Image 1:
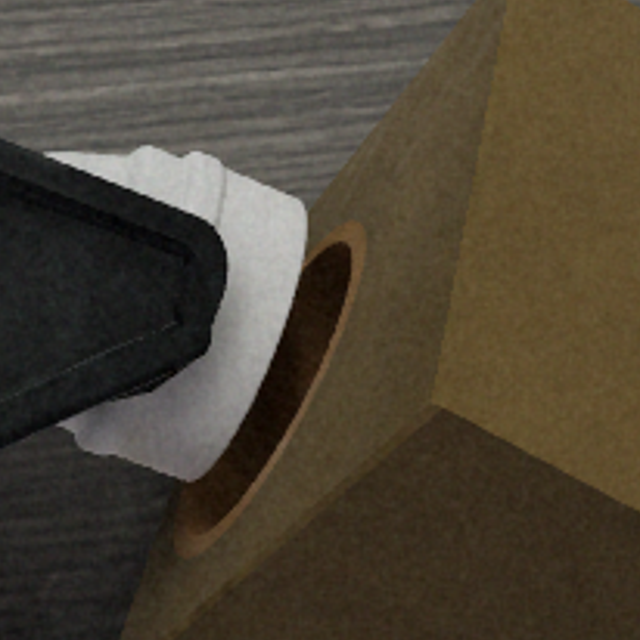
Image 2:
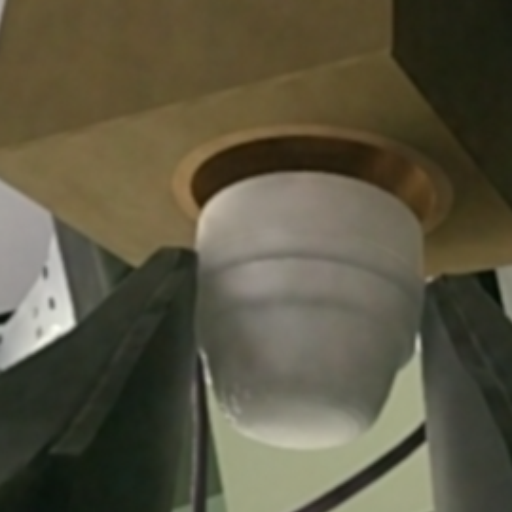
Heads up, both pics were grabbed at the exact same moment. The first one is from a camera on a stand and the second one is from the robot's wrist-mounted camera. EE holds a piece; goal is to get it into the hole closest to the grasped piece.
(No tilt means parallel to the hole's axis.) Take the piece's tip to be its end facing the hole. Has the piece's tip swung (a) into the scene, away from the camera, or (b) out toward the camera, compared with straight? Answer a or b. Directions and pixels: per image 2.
a
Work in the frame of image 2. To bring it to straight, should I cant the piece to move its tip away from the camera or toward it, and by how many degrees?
Tip toward the camera, 7°
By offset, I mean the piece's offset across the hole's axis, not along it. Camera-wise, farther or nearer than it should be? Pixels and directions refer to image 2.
Farther
